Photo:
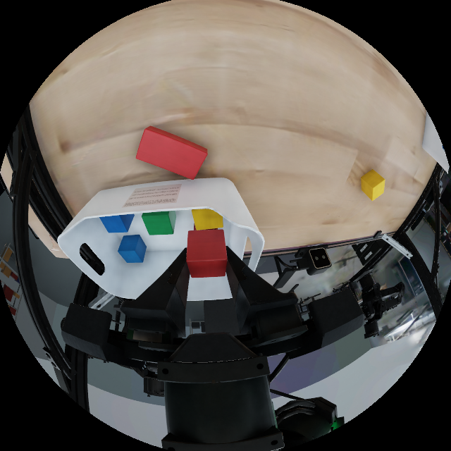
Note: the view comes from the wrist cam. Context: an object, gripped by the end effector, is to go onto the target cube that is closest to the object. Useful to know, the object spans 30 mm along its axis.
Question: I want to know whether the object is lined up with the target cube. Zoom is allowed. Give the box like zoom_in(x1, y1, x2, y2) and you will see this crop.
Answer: zoom_in(140, 180, 260, 300)
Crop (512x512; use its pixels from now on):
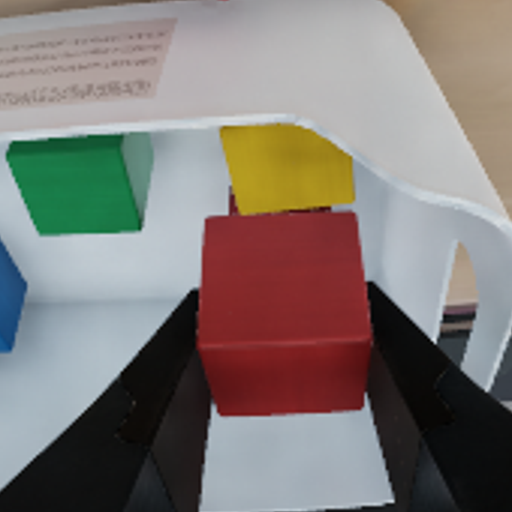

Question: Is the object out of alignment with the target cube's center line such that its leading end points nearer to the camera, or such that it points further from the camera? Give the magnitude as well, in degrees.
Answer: 1.9° nearer

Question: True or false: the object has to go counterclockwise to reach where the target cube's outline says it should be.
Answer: True.

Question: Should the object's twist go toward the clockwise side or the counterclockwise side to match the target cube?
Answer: counterclockwise

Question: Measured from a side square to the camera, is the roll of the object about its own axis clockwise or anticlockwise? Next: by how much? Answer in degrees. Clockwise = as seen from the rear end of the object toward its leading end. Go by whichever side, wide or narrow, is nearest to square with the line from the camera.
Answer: 1.0° anticlockwise
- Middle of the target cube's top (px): x=290, y=168
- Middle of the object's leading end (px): x=282, y=257
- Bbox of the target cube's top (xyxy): [216, 113, 356, 217]
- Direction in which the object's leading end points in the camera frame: [-0.10, -0.73, 0.67]
